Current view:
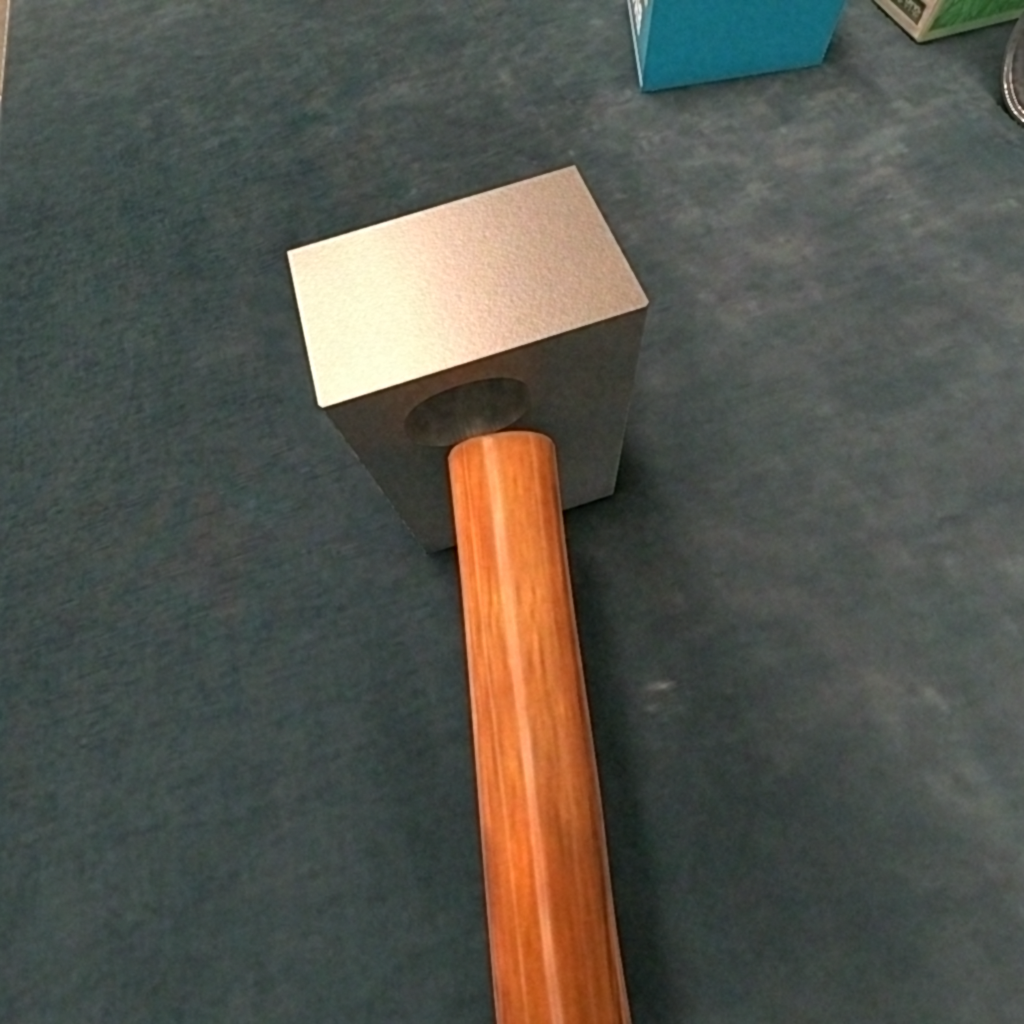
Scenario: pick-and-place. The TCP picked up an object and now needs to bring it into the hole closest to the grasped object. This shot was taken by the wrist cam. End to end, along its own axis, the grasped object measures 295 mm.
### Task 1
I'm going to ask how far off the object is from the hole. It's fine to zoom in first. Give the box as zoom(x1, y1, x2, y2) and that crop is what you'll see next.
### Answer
zoom(280, 240, 830, 790)
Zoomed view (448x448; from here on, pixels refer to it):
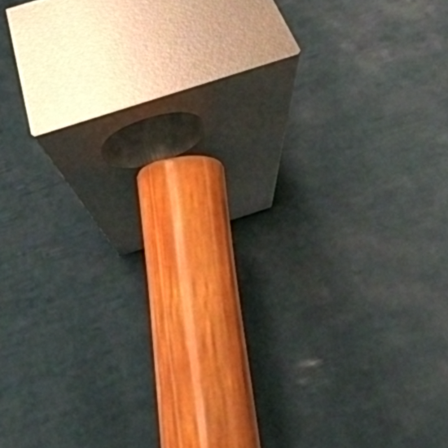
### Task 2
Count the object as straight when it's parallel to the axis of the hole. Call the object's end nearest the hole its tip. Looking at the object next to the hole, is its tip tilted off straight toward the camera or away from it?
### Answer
Its tip is tilted off toward the camera.
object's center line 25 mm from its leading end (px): (188, 241)
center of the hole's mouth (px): (153, 142)
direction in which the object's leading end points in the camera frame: [-0.12, -0.94, 0.33]
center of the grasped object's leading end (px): (179, 168)
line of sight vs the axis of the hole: 56°
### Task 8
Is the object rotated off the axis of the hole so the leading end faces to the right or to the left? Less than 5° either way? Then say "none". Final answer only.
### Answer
right
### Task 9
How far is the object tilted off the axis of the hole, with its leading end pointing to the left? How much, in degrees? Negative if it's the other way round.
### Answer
-11
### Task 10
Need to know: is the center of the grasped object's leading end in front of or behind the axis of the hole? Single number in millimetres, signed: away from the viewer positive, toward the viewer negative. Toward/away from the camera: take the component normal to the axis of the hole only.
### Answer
+9.8
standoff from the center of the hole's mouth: 6.6 mm
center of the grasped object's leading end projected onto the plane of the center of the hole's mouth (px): (174, 152)
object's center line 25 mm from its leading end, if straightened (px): (203, 235)
